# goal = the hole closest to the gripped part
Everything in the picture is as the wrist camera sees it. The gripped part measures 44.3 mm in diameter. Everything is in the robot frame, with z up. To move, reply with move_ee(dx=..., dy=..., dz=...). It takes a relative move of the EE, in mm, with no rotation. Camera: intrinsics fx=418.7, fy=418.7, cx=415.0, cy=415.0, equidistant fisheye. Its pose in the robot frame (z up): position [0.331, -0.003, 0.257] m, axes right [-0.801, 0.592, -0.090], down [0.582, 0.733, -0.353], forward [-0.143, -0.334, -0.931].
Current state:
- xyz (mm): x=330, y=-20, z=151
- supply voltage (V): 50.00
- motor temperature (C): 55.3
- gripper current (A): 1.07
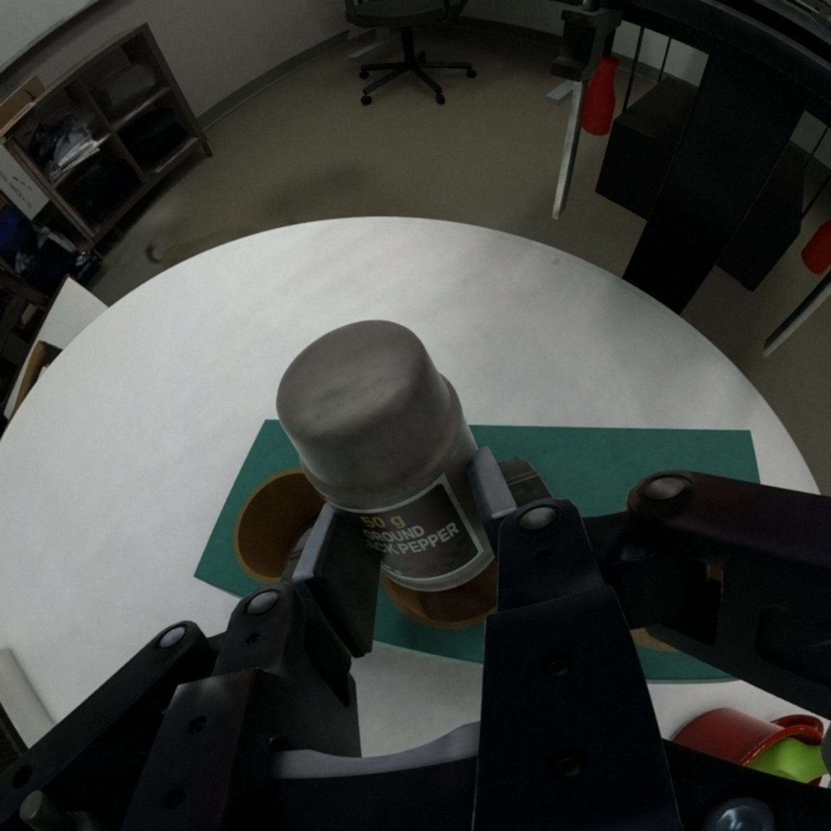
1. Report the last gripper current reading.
1.07 A
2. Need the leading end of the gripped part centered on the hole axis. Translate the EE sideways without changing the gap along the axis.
move_ee(dx=1, dy=3, dz=1)
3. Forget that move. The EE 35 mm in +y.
move_ee(dx=0, dy=35, dz=0)
